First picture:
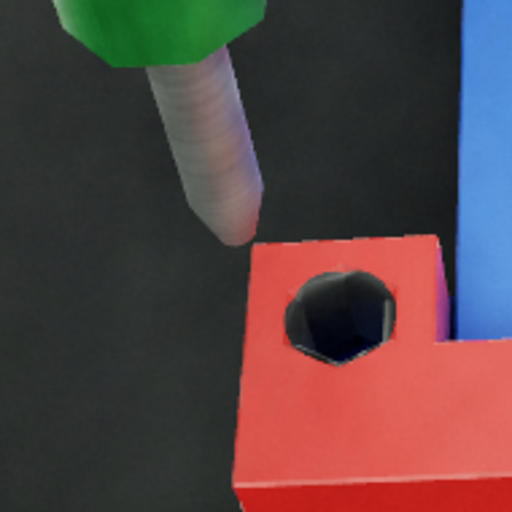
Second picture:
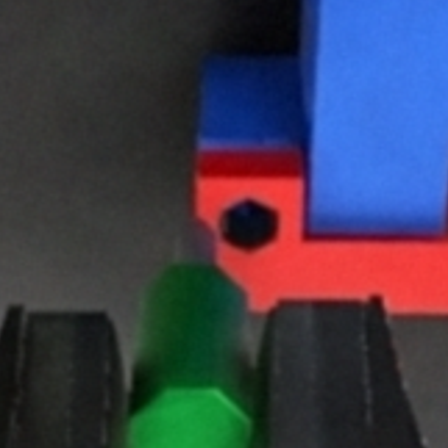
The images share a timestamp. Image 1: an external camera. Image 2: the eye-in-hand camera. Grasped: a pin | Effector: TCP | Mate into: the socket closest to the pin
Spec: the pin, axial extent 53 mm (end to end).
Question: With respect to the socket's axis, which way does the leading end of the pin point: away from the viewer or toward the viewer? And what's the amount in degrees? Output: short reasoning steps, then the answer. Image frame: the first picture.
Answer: If it were straight, the pin would be seen about 40° from end-on
It's seen about 43° from end-on
Its tail end leans 43 - 40 = 3° away from the viewer, so its leading end points toward the viewer
So: Toward, 3 deg

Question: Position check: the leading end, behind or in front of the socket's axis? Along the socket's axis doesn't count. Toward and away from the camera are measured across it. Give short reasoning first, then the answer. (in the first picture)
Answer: The first picture: leading end at (237, 234), socket at (340, 314)
The second picture: leading end at (197, 224), socket at (249, 224)
Let g be the gap along the axis, d the offset away from the first picture's camera, and s the offset to the right in the first picture
s ≈ -6.2 mm
In the first picture it looks 8.3 mm out along the axis: 0.6 g + 0.8 d + 0.03 s = 8.3
In the second picture it looks -0.1 mm out along the axis: 0.51 g - 0.83 d - 0.23 s = -0.1
Solving: g = 6.4 mm, d = 5.8 mm
So: Behind

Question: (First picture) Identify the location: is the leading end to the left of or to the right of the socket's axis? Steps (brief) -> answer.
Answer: Leading end at (237, 234), socket at (340, 314)
Gap along the axis ≈ 6.5 mm
Pushed straight in, it lands at (253, 282)
Its miss has a component of 74.1 px to the left
Scale that way ≈ 11.99 px/mm
Offset = 74.1 / 11.99 = 6.2 mm
So: Left

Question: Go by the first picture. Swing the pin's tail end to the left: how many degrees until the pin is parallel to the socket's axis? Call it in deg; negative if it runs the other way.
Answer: 2
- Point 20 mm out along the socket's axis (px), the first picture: (297, 155)
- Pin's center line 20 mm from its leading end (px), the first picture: (183, 47)
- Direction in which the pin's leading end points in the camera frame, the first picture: [0.09, 0.55, 0.83]
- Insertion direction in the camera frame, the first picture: [0.10, 0.49, 0.87]
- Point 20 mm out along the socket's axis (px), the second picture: (250, 297)
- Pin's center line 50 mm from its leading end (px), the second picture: (190, 424)
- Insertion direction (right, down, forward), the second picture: [0.07, -0.53, 0.84]
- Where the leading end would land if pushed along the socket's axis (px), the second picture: (198, 203)
